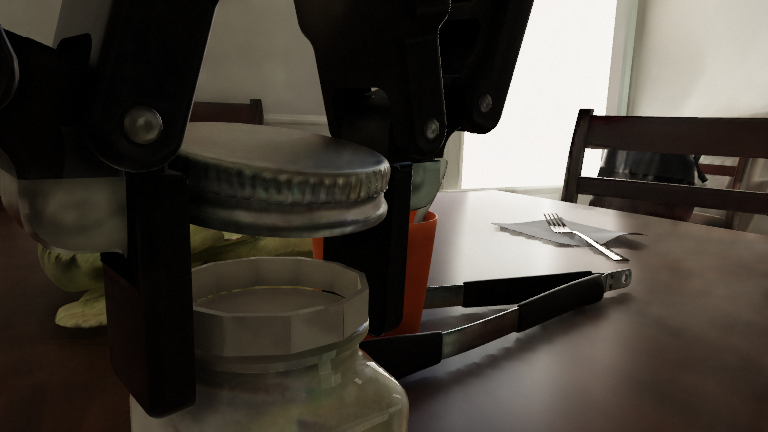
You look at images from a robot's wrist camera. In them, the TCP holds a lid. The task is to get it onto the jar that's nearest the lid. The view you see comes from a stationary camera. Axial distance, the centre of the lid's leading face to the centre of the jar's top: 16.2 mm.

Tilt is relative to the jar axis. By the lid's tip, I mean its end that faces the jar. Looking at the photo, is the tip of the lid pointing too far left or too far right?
It's pointing too far left.

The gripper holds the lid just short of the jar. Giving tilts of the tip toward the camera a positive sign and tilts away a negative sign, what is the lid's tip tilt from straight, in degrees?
-9°

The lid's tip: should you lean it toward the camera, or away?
toward
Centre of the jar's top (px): x=269, y=280
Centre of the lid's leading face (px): x=269, y=196
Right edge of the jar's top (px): x=367, y=277
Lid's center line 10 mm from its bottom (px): x=274, y=144
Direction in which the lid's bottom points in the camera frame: [-0.16, 0.94, 0.29]
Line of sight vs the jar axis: 73°
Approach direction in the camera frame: [-0.03, 0.99, 0.17]
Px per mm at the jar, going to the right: 5.3
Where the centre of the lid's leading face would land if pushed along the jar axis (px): x=269, y=280
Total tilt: 11°
